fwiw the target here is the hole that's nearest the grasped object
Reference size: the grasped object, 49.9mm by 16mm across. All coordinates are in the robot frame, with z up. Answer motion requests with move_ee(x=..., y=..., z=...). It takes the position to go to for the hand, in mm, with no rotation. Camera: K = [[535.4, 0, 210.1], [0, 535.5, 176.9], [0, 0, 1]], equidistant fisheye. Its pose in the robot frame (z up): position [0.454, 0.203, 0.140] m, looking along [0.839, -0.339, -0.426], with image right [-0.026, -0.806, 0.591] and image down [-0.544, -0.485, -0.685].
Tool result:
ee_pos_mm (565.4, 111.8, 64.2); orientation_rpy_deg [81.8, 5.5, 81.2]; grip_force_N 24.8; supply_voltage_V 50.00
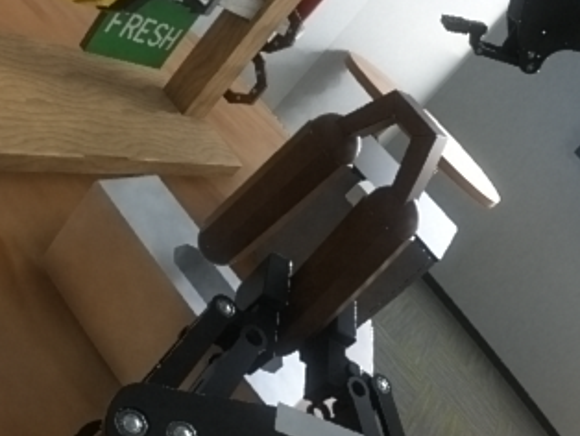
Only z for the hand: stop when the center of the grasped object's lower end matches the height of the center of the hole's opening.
move_ee(x=565.4, y=111.8, z=60.5)
